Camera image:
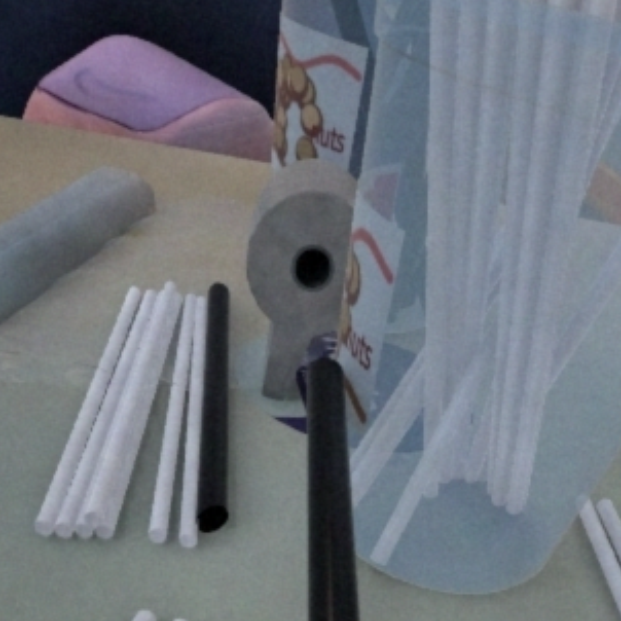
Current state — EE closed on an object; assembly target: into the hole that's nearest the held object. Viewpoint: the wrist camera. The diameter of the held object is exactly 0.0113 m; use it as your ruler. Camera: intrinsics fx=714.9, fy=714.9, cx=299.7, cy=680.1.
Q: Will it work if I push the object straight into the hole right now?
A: No. Tilt the object's rear end 2 deg to the near side, pivoting on its leading end. Move the object 3.4 mm left. Then guide it straight in.
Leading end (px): (325, 375)
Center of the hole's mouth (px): (312, 268)
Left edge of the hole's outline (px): (294, 269)
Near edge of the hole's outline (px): (311, 249)
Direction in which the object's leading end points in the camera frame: [0.01, -0.77, 0.64]
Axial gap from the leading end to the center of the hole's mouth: 93.3 mm
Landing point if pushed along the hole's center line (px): (321, 267)
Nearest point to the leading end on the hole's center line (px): (314, 376)
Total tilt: 2 deg
